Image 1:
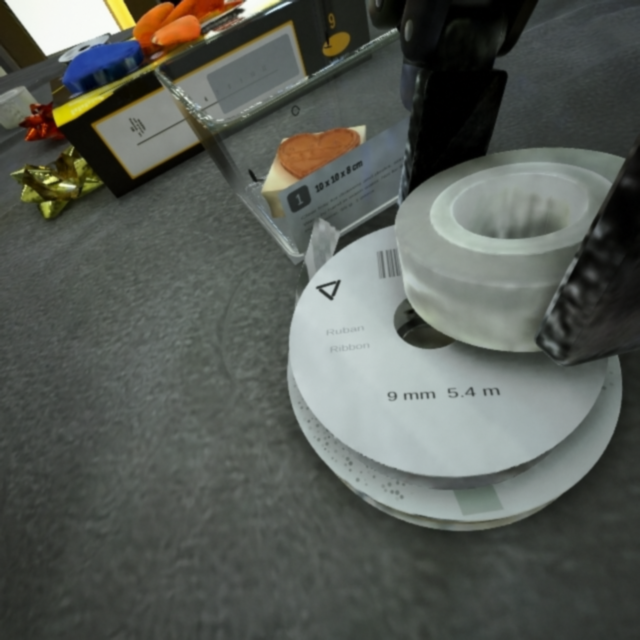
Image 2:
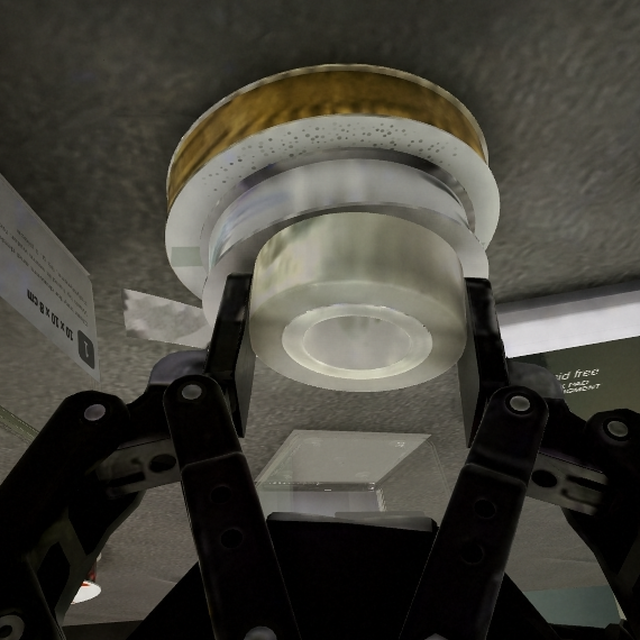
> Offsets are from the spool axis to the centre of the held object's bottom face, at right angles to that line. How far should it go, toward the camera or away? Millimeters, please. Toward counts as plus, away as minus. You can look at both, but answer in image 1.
+12.7 mm

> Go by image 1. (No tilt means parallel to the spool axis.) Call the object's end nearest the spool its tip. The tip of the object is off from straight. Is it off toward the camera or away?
toward

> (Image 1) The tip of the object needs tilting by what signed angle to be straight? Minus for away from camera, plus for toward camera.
-8°

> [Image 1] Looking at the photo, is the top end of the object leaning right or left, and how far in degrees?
Left, 4°

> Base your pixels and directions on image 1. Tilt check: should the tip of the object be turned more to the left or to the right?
left

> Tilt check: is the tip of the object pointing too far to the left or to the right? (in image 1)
right

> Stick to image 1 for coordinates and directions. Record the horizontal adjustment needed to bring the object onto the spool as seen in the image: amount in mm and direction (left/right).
17.8 mm left

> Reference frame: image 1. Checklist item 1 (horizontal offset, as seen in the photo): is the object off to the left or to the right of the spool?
Right

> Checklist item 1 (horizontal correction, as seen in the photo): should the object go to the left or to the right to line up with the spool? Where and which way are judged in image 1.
Left
